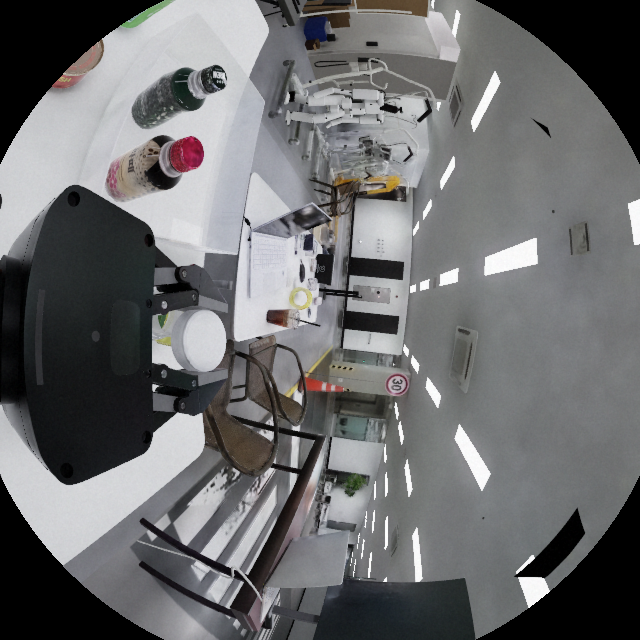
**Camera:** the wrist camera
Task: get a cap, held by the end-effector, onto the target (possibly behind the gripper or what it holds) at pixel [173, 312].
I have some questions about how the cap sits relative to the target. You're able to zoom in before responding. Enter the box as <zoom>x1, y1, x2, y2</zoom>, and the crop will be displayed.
<zoom>110, 270, 260, 420</zoom>
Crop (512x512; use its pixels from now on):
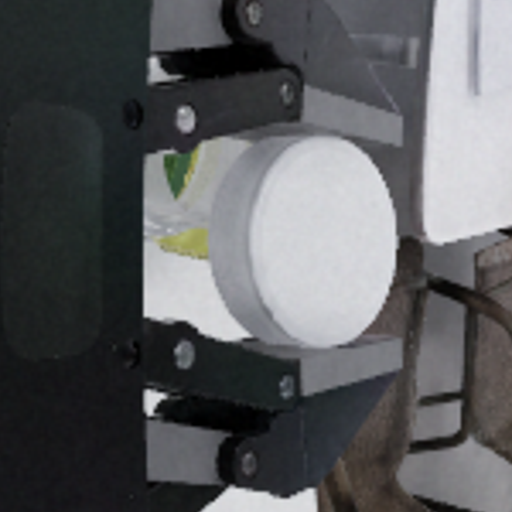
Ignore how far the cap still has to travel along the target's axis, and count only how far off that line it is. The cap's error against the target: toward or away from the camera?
Toward
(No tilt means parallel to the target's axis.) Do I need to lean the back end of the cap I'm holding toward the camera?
No.
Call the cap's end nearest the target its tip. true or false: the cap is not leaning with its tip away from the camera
false
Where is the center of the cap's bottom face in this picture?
[288, 240]
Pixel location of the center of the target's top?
[218, 145]
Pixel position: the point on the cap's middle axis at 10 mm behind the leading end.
[324, 241]
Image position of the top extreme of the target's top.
[233, 62]
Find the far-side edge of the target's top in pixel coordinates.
[270, 157]
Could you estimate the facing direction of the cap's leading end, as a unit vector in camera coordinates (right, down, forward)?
[-0.95, 0.04, 0.32]
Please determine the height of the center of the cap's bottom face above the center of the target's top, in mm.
26 mm
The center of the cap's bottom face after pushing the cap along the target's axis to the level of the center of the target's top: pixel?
[198, 222]
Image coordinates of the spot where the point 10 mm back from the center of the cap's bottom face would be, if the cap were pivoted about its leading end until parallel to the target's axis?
[328, 248]
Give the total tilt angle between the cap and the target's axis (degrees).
11.2°
